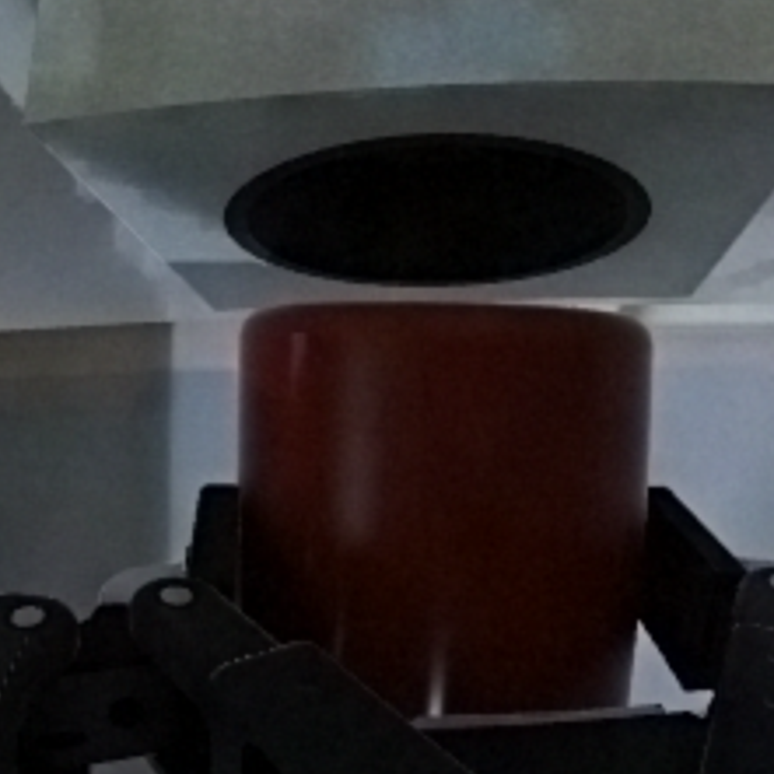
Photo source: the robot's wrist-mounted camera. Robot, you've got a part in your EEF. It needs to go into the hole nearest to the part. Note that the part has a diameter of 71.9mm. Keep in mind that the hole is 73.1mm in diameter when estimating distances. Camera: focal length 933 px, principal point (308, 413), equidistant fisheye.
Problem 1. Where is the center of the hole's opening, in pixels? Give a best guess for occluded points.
(438, 226)

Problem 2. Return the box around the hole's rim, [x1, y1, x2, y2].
[246, 145, 628, 281]

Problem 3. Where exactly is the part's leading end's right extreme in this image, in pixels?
(640, 317)

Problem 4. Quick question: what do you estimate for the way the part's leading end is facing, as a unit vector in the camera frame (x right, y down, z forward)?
[0.02, -1.00, -0.06]

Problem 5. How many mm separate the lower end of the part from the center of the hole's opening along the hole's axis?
20 mm

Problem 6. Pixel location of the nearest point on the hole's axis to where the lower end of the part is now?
(441, 327)

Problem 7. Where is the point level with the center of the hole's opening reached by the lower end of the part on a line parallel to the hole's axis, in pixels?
(442, 204)

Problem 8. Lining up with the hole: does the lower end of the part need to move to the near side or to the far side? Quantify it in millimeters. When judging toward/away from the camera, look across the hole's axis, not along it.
Far side, 11 mm

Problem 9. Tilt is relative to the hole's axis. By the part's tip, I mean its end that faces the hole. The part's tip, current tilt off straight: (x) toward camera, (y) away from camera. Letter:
x

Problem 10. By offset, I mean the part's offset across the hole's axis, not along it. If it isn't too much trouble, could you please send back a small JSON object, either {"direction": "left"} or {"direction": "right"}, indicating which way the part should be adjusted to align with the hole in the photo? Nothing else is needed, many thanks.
{"direction": "left"}

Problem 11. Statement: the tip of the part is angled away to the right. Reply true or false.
true

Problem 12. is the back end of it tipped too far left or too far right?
left
